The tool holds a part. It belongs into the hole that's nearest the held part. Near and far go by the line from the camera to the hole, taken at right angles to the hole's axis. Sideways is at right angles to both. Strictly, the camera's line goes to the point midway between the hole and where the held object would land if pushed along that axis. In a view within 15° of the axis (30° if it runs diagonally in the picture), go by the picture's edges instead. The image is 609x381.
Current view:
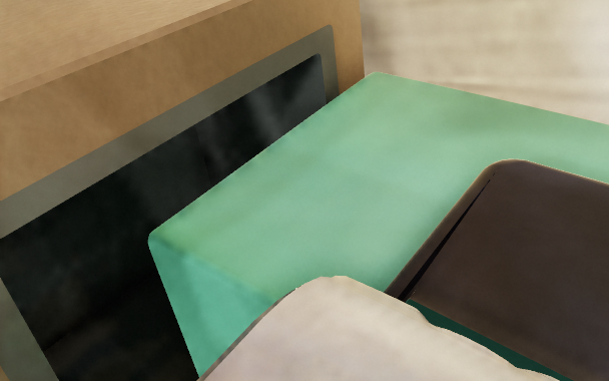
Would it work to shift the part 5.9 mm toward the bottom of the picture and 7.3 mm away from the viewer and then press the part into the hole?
No. That move goes the wrong way. Move the part 5.9 mm toward the bottom of the picture and 7.3 mm toward the viewer. Then slide it straight in.
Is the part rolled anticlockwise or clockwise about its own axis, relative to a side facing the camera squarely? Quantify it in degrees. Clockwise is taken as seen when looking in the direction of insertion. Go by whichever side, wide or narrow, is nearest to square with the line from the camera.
Clockwise, 35 deg
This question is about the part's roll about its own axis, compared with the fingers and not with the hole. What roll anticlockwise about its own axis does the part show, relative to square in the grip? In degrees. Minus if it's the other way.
-1
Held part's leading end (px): (296, 247)
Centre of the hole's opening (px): (232, 267)
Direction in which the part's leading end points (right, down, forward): [-0.83, -0.26, 0.50]
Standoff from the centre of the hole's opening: 2.3 mm
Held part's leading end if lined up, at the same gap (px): (246, 274)
